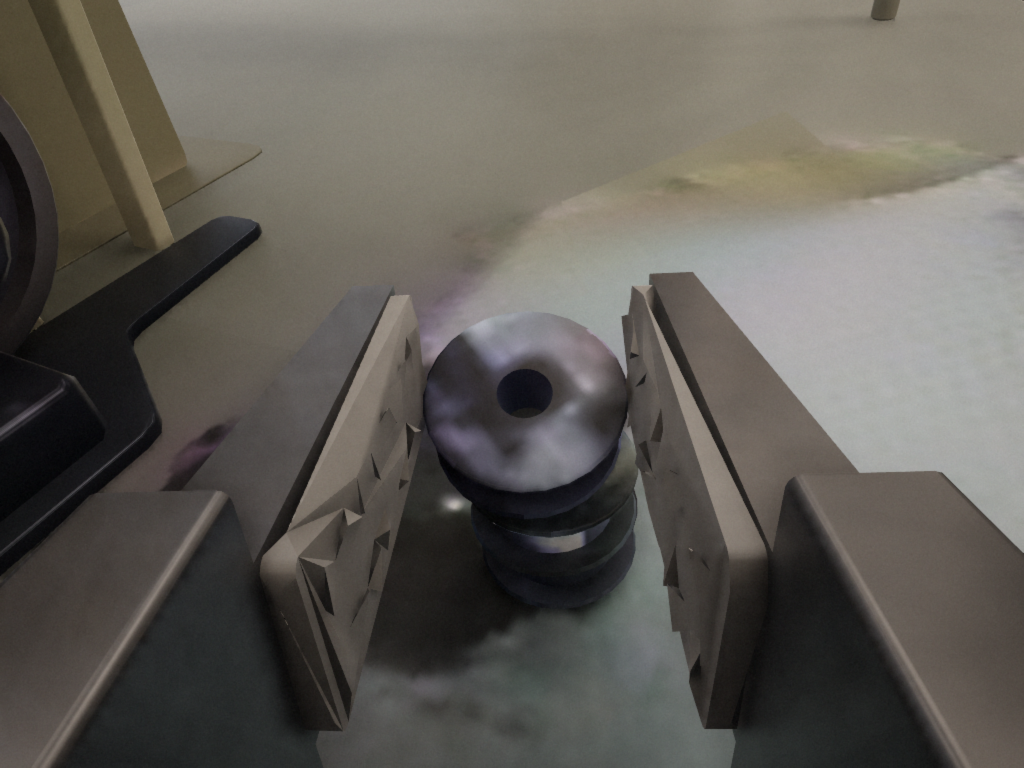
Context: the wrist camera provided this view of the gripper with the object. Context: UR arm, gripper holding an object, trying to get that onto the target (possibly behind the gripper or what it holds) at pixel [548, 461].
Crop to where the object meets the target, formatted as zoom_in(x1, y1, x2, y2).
zoom_in(380, 220, 770, 610)
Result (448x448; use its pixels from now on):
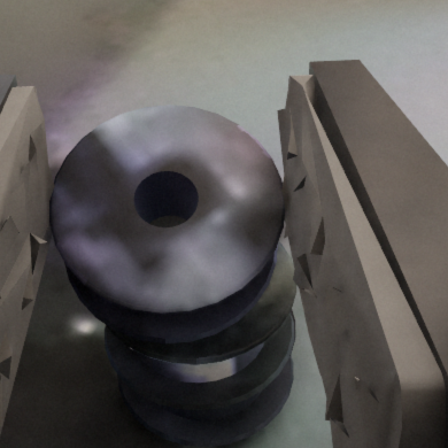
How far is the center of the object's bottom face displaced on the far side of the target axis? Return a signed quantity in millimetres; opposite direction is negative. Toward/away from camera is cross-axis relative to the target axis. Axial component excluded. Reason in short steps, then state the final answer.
Leading end at (169, 241), target at (193, 277)
Gap along the axis ≈ 6.1 mm
Pushed straight on, it lands at (174, 281)
Its miss has a component of 2.3 px to the near side
Scale that way ≈ 6.92 px/mm
Offset = 2.3 / 6.92 = 0.3 mm
So: -0.3
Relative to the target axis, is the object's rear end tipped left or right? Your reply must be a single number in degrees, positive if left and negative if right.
-1
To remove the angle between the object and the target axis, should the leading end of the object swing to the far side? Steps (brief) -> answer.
If it were straight, the object would be seen about 45° from end-on
It's seen about 26° from end-on
Its rear end leans 45 - 26 = 19° to the near side, so its leading end points to the far side
So: no
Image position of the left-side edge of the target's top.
(92, 286)
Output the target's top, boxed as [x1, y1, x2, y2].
[94, 207, 296, 361]
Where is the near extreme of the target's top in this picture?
(203, 361)
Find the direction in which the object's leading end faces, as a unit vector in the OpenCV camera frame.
[0.06, 0.50, 0.86]
